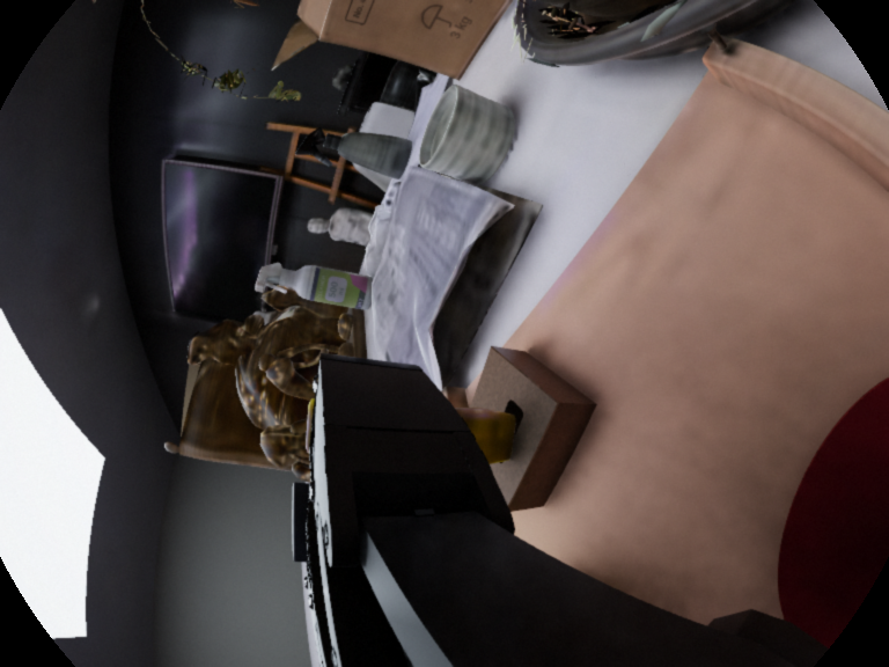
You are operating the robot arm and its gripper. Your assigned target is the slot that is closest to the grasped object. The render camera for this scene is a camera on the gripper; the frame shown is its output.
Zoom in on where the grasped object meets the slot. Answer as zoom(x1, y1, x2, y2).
zoom(430, 370, 570, 510)
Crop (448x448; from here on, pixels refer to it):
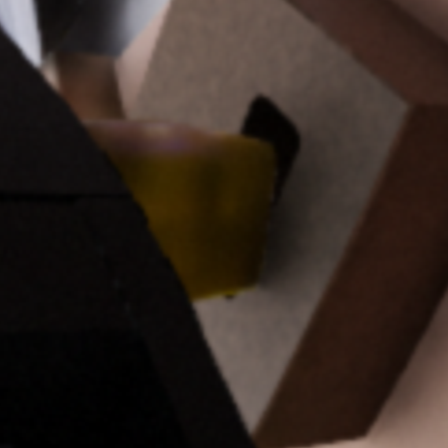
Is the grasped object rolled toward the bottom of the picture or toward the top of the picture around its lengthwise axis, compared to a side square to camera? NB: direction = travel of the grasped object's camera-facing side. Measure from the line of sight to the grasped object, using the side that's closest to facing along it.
down
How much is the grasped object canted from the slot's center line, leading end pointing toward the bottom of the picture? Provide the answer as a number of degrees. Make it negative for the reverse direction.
-0.5
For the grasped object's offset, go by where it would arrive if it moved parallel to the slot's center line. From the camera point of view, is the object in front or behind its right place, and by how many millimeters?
In front, 4.7 mm
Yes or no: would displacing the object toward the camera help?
No
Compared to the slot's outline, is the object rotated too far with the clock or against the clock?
against
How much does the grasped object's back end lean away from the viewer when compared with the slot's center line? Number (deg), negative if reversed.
3.2
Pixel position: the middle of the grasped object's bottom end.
(258, 214)
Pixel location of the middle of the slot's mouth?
(244, 198)
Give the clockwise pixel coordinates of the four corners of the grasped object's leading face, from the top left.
(252, 135), (284, 145), (263, 294), (233, 278)
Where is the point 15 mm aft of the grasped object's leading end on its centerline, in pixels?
(169, 214)
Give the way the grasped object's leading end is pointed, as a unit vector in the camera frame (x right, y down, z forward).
[0.93, 0.13, 0.35]
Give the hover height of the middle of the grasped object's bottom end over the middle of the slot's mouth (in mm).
0.8 mm
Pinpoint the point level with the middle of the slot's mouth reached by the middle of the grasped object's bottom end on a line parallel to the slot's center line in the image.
(262, 214)
